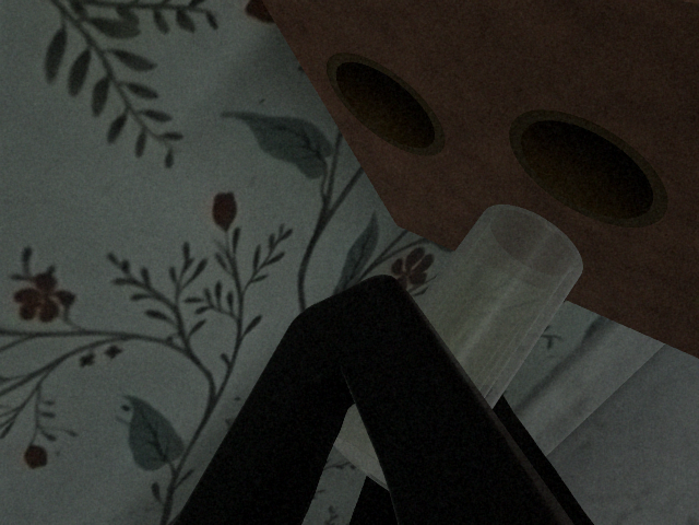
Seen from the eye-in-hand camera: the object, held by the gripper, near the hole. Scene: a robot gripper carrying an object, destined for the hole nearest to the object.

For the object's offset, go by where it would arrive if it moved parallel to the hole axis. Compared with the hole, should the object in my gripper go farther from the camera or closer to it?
It should go closer to the camera.
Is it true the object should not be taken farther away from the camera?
Yes
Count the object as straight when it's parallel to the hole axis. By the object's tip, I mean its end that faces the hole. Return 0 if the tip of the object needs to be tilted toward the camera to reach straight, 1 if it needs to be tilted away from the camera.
0
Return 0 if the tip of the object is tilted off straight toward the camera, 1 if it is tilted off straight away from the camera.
1
